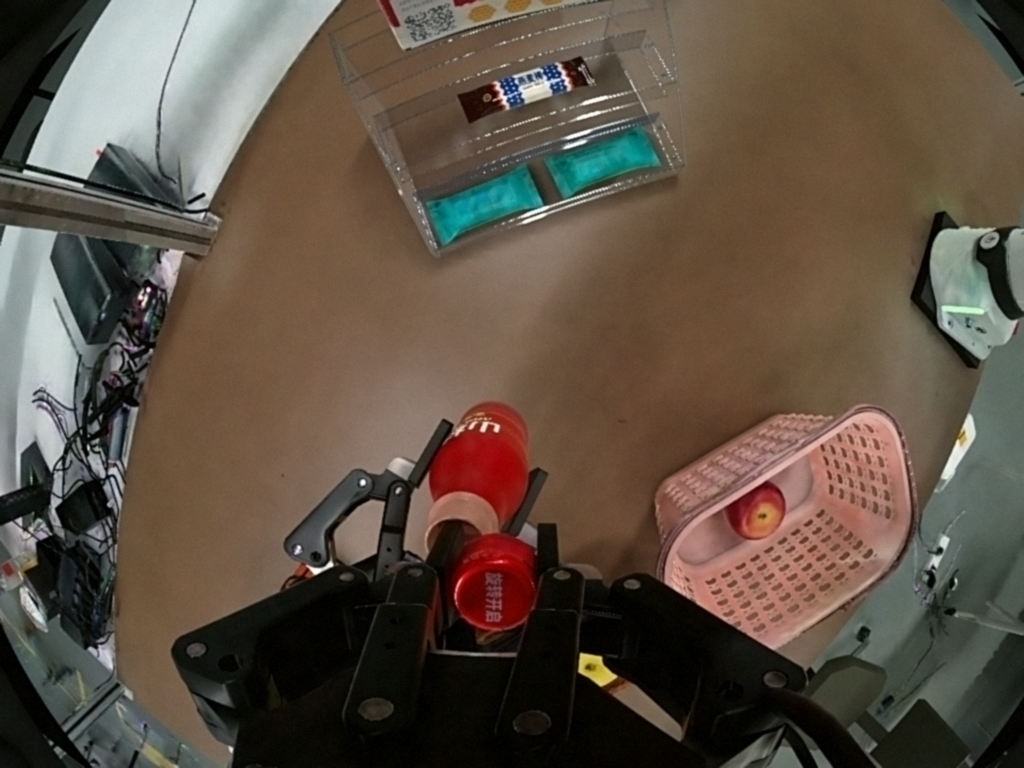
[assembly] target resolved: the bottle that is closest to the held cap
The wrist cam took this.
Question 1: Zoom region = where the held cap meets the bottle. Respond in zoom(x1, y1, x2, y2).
zoom(380, 410, 620, 650)
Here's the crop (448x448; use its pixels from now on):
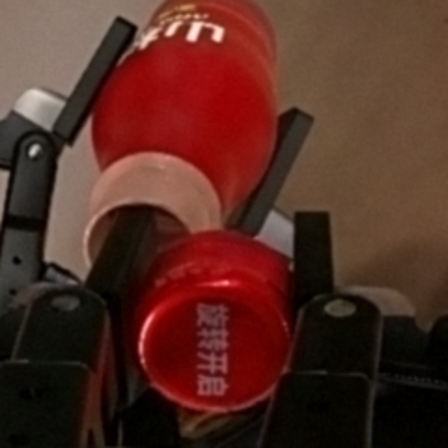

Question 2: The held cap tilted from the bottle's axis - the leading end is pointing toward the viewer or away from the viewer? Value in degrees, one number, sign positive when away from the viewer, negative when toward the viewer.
3

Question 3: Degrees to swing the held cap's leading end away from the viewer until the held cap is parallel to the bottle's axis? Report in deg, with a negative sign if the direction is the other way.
-3

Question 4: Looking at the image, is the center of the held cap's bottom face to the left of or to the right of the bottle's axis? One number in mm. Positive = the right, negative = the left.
16.4
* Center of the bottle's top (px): (141, 252)
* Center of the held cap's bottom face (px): (219, 297)
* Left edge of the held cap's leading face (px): (144, 277)
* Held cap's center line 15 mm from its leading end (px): (214, 337)
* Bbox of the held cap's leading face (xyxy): [142, 227, 297, 361]
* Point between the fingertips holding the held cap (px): (225, 259)
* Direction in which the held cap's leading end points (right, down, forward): [0.03, -0.07, 1.00]
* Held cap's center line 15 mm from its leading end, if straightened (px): (212, 341)
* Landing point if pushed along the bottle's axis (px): (225, 265)
